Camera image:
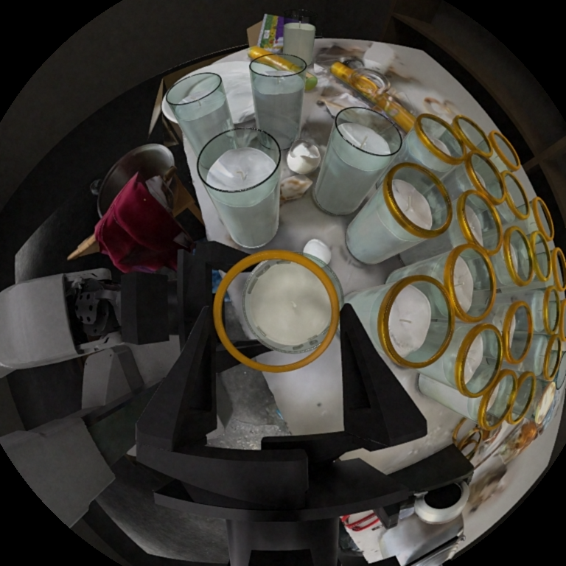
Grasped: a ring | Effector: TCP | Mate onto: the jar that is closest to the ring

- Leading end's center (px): (276,312)
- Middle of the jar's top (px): (293,302)
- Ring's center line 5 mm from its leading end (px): (276,314)
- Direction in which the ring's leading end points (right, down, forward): [-0.03, -0.12, 0.99]
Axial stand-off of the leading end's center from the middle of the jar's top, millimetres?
Hard to tell when looking along the axis: about 8 to 24 mm. A side view would help.
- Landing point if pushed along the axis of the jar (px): (276,312)
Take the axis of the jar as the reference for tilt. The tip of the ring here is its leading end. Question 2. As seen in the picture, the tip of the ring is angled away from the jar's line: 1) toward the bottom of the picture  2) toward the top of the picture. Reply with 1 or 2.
2
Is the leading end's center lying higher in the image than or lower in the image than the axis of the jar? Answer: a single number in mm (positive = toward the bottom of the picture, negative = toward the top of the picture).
7
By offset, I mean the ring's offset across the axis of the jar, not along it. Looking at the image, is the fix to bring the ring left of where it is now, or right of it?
The fix is to bring it right.
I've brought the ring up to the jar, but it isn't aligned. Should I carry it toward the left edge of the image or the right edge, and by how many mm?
The right edge, 11 mm
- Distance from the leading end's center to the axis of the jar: 13 mm
